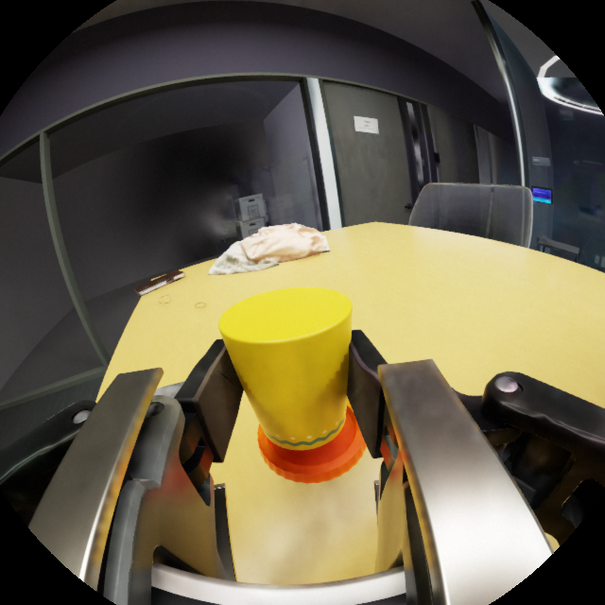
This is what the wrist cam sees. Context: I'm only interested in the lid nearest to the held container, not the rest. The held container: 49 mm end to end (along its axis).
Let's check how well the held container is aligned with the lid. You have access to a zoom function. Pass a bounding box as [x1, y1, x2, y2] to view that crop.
[190, 260, 430, 500]
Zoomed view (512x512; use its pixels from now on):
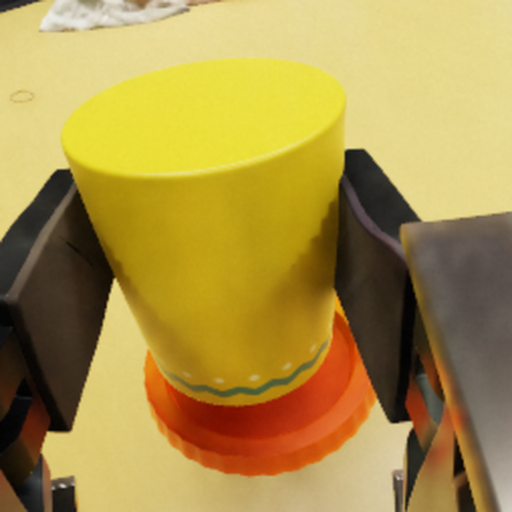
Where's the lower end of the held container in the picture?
[241, 335]
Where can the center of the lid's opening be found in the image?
[257, 354]
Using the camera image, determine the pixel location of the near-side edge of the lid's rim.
[277, 434]
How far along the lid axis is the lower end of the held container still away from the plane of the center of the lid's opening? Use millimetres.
8 mm
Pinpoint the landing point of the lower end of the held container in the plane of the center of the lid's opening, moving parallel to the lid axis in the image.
[247, 358]
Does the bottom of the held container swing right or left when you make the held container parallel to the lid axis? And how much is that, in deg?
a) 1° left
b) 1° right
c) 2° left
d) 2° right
d
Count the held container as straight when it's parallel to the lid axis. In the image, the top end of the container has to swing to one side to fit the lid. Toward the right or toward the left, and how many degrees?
Toward the left, 2°
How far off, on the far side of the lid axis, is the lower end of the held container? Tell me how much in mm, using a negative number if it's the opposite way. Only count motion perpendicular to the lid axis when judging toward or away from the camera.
0
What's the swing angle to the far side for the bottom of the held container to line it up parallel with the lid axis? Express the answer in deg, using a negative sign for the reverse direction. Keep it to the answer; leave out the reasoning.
+4
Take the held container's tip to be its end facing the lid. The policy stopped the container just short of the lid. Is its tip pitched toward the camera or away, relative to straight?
Its tip is pitched toward the camera.
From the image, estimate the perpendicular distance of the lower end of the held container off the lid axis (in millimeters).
2 mm
